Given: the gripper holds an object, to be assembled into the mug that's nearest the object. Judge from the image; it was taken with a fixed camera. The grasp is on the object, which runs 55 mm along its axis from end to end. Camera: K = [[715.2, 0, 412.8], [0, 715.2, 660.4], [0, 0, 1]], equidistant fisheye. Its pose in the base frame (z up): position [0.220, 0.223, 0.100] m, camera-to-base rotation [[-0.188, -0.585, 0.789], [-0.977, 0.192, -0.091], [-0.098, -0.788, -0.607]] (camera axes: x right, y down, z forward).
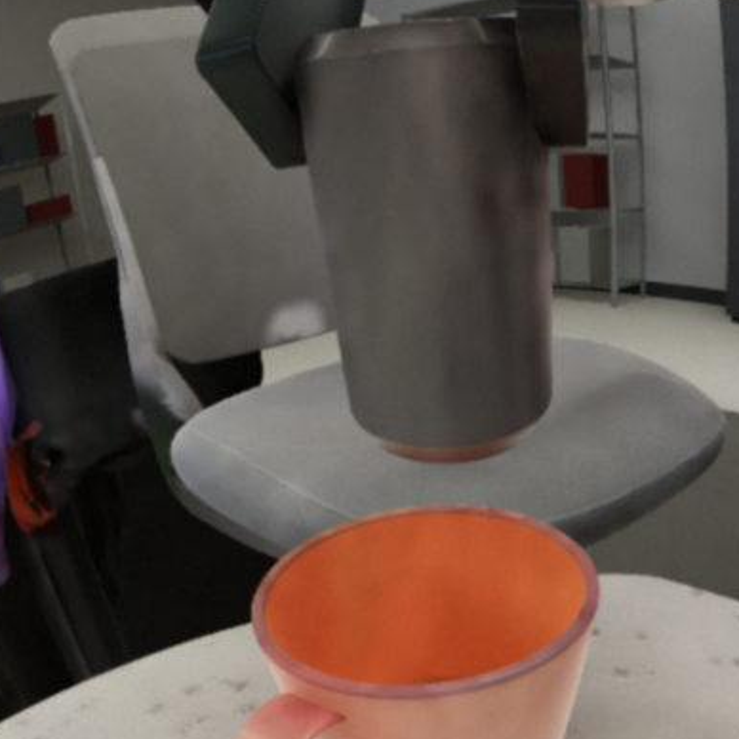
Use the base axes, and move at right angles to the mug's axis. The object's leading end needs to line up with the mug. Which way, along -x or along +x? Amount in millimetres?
+x, 2.6 mm
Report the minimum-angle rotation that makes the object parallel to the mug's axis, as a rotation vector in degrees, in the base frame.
[2, 11, 0]
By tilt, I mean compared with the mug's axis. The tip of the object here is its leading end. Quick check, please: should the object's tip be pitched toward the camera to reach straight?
Yes
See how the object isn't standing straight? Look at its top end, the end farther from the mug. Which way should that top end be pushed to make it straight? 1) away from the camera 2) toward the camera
1
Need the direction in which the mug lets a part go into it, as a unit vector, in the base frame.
[0.00, 0.00, -1.00]
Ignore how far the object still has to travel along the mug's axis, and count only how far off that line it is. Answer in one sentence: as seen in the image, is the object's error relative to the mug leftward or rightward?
Its error is rightward.
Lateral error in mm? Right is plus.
6.7 mm
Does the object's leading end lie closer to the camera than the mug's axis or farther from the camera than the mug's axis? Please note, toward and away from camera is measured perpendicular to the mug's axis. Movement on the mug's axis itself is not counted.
closer
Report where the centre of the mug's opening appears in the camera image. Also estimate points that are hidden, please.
(422, 579)
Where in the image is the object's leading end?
(452, 418)
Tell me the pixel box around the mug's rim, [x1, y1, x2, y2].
[263, 508, 585, 682]
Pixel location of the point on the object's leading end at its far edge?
(446, 380)
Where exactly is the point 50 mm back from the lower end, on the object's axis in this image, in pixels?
(417, 61)
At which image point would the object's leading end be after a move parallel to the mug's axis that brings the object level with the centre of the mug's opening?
(464, 580)
